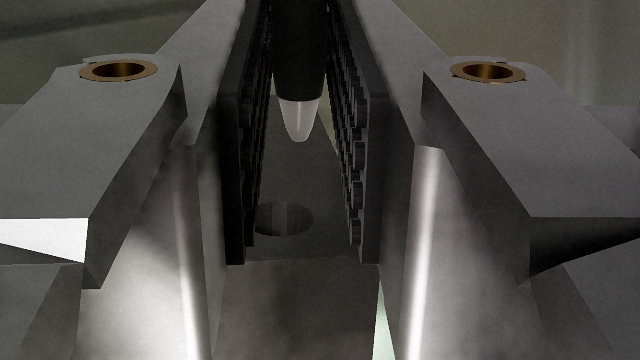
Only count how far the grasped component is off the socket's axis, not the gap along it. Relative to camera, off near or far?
Near
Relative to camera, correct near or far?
Far
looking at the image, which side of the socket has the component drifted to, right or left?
right
